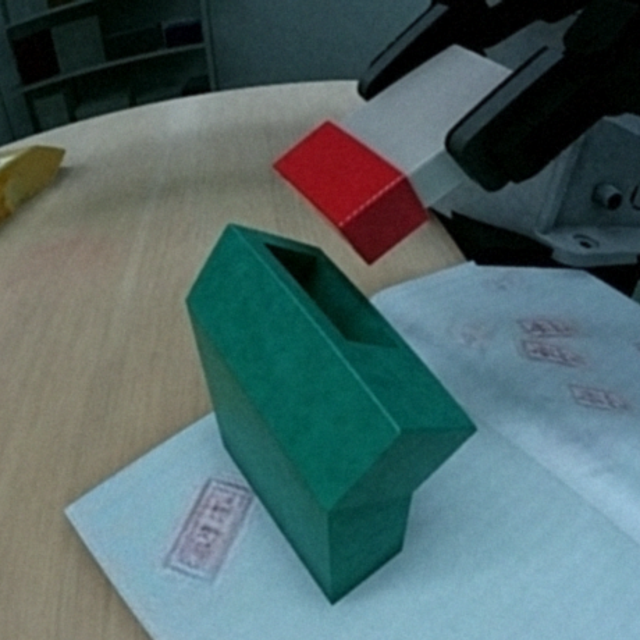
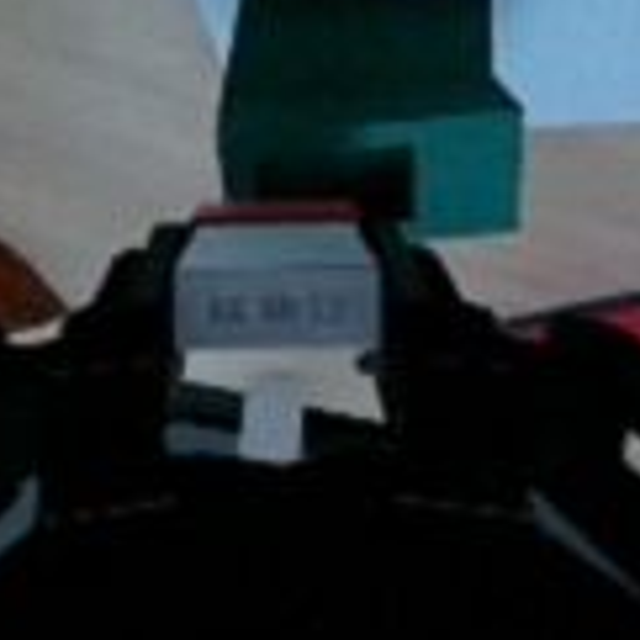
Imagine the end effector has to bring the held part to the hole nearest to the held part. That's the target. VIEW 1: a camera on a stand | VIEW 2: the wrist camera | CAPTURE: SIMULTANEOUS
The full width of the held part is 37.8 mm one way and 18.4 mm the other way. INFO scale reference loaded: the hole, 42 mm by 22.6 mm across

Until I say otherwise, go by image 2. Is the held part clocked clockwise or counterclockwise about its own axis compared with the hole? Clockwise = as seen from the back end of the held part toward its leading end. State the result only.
clockwise
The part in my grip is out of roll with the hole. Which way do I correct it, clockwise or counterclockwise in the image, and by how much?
Counterclockwise, by 5°.
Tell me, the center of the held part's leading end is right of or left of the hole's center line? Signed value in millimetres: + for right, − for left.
-16.6
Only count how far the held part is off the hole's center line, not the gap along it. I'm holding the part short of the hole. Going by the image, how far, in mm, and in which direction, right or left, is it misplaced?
16.6 mm, left
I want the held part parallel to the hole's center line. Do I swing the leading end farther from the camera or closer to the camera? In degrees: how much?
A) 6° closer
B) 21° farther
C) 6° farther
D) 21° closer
D
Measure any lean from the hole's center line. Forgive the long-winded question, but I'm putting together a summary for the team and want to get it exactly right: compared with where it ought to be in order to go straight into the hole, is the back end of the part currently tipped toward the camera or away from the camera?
Toward
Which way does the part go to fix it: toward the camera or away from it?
Toward the camera, 3.6 mm.
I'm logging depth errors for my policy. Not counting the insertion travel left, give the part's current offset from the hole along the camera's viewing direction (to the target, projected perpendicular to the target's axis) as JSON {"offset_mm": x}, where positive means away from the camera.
{"offset_mm": 3.6}
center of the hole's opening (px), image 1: (330,293)
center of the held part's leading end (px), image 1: (318,213)
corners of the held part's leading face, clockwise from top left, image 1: (270,164), (338,229), (370,268), (303,200)
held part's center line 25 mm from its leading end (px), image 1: (390,155)
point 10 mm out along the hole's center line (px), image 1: (352,264)
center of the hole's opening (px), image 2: (335,190)
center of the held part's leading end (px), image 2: (275,239)
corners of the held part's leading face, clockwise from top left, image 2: (198,203), (351,201), (352,275), (199,277)
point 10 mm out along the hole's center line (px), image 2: (339,209)
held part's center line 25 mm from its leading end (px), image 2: (276,260)
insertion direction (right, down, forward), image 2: [-0.03, -0.38, 0.92]
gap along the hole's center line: 14.8 mm
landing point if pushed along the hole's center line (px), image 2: (274,210)
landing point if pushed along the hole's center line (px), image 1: (289,255)
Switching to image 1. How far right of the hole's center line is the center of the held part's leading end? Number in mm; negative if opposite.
-15.0
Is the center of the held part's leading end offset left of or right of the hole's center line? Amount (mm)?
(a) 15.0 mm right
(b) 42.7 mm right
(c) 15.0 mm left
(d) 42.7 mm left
c
